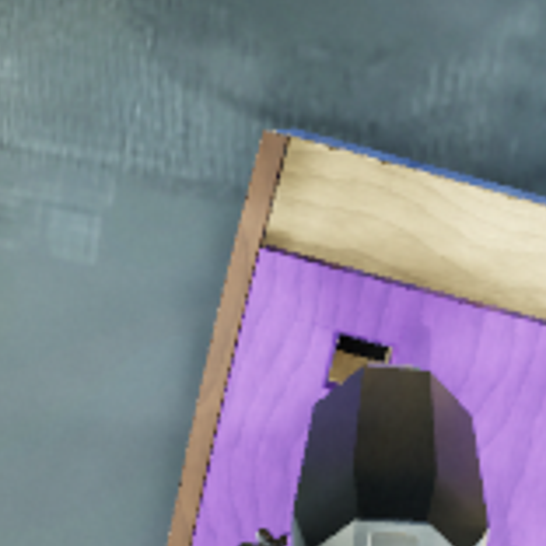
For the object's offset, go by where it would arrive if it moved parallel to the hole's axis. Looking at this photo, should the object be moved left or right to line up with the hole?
It should be moved left.

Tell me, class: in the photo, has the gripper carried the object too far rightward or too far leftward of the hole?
It has carried it too far rightward.

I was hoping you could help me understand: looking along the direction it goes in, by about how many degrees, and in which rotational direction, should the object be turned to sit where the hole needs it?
11° clockwise

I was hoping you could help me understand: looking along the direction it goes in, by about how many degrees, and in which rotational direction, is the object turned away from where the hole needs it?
11° counterclockwise

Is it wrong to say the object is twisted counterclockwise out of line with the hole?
No

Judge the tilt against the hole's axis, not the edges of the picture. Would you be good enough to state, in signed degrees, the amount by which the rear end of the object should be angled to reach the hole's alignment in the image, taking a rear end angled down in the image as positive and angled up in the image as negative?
-8°

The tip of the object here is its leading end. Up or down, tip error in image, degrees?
Up 8°

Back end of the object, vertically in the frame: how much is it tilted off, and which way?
8°, down
